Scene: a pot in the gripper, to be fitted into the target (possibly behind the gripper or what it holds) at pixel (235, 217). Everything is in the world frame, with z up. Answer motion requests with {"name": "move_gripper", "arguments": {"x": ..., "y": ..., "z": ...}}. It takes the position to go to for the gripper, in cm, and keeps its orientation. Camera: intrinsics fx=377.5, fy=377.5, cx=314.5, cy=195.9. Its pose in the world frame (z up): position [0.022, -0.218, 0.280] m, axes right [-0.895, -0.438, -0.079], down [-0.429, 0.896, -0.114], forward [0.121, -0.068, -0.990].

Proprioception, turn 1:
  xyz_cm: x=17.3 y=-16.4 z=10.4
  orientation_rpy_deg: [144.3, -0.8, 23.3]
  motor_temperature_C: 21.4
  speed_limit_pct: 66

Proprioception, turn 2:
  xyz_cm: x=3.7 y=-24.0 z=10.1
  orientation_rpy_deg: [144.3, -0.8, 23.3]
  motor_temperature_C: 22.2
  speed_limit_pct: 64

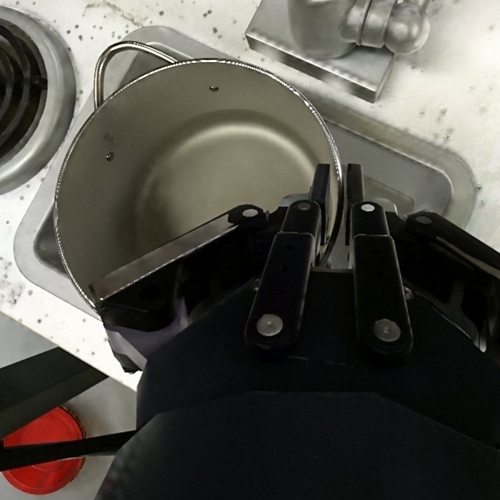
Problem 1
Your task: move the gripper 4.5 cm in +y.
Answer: {"name": "move_gripper", "arguments": {"x": 3.7, "y": -19.5, "z": 10.1}}
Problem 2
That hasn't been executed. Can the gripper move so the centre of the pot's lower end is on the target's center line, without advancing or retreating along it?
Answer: {"name": "move_gripper", "arguments": {"x": 3.7, "y": -23.7, "z": 10.1}}
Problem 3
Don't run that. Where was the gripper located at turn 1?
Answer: x=17.3 y=-16.4 z=10.4
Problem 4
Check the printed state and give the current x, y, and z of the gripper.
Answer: x=3.7 y=-24.0 z=10.1
